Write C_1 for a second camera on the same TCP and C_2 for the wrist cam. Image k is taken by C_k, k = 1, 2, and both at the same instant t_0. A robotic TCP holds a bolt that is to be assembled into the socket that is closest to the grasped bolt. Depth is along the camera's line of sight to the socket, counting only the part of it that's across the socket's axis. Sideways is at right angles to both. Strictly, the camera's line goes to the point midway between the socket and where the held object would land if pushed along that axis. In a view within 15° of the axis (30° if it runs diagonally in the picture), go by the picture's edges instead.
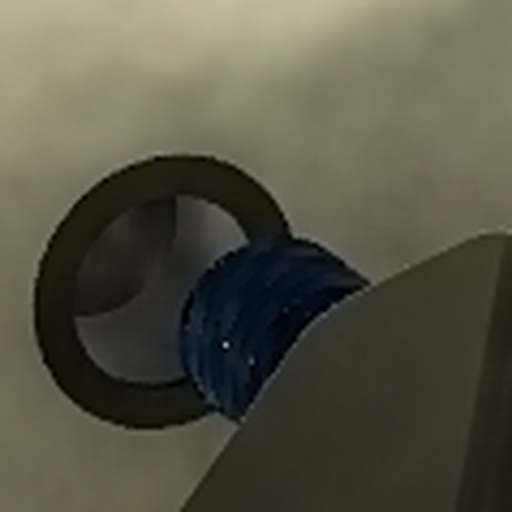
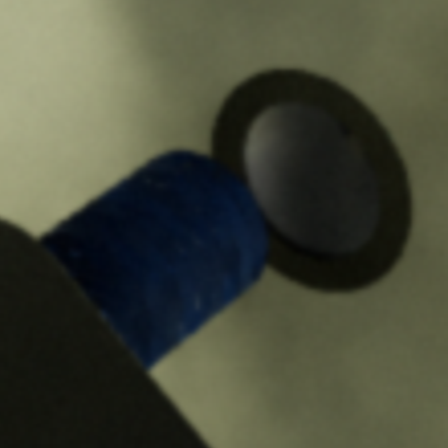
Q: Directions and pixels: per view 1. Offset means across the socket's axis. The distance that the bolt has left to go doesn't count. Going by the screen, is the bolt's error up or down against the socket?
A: The error is up on the screen.
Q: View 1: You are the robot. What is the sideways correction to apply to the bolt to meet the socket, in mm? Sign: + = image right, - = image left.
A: -1.2 mm
